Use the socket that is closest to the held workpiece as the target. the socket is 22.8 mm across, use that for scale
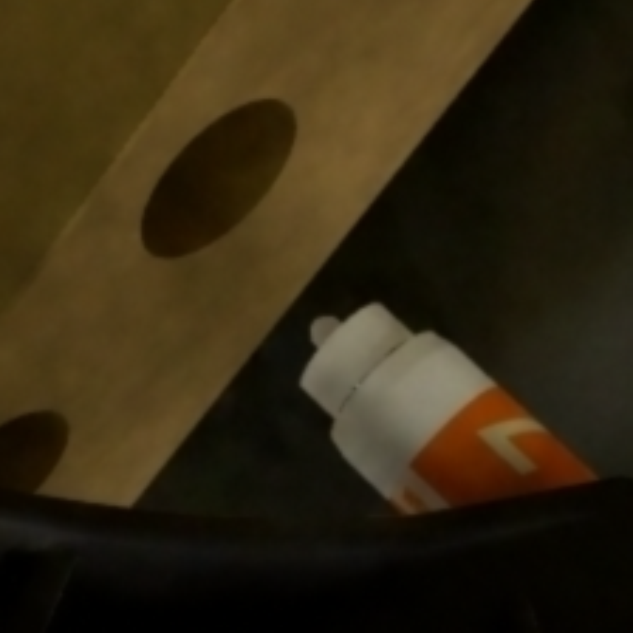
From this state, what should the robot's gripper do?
Tilt the held workpiece's back end 4.0° toward the viewer, pivoting on its leading end. Shift the held workpiece 4 mm toward the top of the picture. Then push it straight in.
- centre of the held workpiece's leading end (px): (315, 321)
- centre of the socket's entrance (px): (220, 180)
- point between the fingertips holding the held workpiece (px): (610, 561)
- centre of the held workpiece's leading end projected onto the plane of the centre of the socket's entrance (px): (196, 205)
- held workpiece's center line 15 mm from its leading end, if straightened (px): (410, 413)
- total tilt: 4.1°
